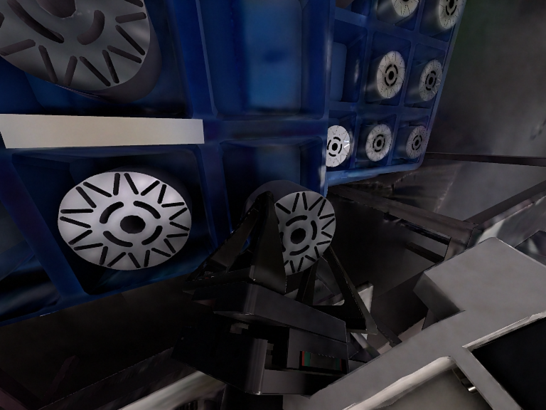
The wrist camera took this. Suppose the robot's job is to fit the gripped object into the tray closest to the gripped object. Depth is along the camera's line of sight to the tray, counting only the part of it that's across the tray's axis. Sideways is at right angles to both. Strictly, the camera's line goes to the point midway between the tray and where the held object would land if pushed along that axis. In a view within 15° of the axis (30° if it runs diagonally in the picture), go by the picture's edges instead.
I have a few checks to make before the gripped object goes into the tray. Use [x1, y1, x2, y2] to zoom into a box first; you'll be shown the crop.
[120, 60, 430, 370]
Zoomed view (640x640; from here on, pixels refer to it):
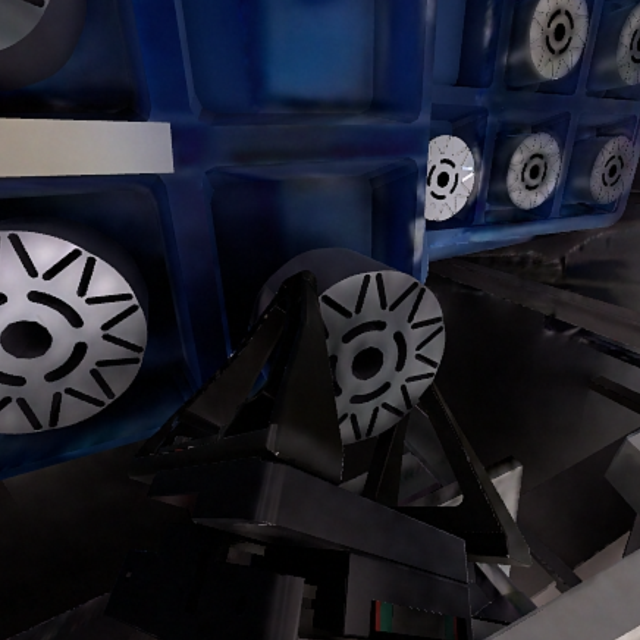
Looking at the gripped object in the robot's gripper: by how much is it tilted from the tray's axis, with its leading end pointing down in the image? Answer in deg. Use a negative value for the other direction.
-1
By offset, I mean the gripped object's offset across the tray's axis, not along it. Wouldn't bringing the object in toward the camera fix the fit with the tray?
Yes
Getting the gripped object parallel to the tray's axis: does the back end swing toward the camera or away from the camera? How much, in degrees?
1° toward
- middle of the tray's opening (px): (325,282)
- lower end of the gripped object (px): (324,323)
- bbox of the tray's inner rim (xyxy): [198, 156, 419, 406]
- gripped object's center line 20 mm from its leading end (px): (343,341)
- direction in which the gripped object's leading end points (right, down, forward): [-0.39, -0.33, 0.86]
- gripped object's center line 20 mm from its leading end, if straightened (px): (343,340)
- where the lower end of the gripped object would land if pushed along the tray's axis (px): (322,321)
